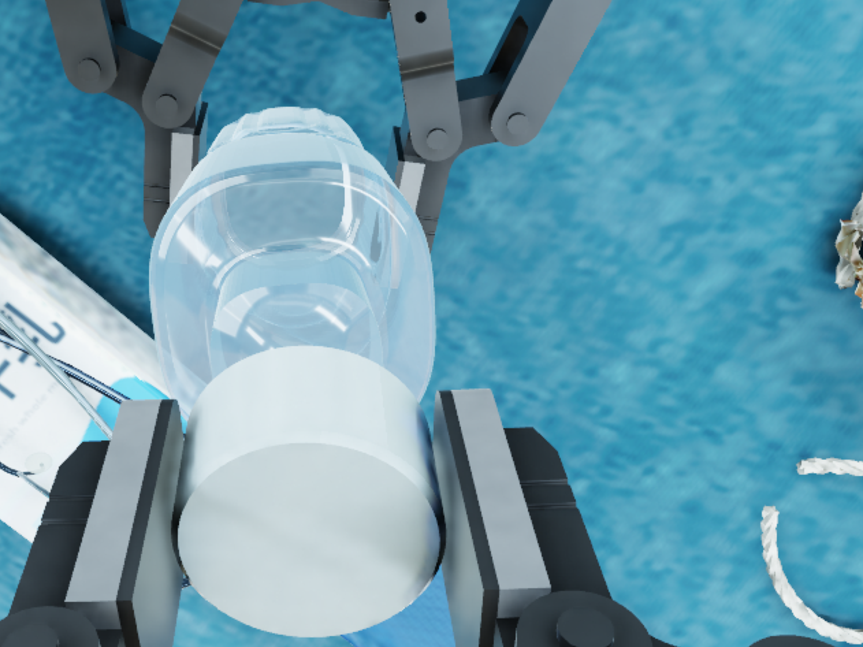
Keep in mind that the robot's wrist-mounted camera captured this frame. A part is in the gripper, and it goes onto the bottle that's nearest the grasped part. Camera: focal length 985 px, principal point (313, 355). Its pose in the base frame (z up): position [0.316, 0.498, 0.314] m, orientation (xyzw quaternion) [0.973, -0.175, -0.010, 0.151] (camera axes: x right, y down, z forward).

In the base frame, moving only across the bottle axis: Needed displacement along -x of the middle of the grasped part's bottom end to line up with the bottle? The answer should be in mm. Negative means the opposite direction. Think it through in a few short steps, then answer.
Move right ≈ -0.7 mm, along [0.96, -0.28, 0.00]
Move to the far side ≈ -7.5 mm, along [-0.28, -0.96, 0.00]
x: -0.7 × 0.96 + -7.5 × -0.28 = 1.4 mm
Answer: -1.4

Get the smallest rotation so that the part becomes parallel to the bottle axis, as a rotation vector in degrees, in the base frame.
[-15, 7, 0]

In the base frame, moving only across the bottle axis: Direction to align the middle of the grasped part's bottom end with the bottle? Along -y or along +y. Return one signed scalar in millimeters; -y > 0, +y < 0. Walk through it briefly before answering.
Move right ≈ -0.7 mm, along [0.96, -0.28, 0.00]
Move to the far side ≈ -7.5 mm, along [-0.28, -0.96, 0.00]
y: -0.7 × -0.28 + -7.5 × -0.96 = 7.4 mm
Answer: -7.4

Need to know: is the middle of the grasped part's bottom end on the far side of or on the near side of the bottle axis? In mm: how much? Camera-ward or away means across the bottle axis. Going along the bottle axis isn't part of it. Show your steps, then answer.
Leading end at (308, 450), bottle at (297, 370)
Gap along the axis ≈ 12.5 mm
Pushed straight on, it lands at (305, 418)
Its miss has a component of 48.1 px to the far side
Scale that way ≈ 6.39 px/mm
Offset = 48.1 / 6.39 = 7.5 mm
Answer: 7.5 mm to the far side

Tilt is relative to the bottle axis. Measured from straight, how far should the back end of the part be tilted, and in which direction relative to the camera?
17°, toward the camera

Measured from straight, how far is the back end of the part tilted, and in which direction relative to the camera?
17°, away from the camera

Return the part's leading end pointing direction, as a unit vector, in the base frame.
[0.13, 0.26, -0.96]
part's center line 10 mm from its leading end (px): (308, 500)
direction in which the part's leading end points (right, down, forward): [0.00, -0.56, 0.83]
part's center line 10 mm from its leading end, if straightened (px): (310, 481)
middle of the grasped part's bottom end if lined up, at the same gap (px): (299, 399)
